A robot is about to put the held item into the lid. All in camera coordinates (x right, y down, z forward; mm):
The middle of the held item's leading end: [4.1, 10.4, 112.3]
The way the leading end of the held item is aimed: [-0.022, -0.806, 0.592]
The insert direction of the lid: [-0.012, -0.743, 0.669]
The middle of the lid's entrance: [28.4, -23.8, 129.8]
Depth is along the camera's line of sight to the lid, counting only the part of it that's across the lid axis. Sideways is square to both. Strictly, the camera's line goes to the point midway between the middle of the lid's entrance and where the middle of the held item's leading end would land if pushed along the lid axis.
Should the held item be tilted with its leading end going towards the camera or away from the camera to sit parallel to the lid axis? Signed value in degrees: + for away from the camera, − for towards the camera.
+6

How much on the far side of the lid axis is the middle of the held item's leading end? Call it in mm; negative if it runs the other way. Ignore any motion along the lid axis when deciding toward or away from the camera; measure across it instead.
+4.8

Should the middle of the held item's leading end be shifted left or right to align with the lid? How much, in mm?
Right, 26.2 mm

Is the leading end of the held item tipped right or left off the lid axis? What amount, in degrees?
Right, 1°
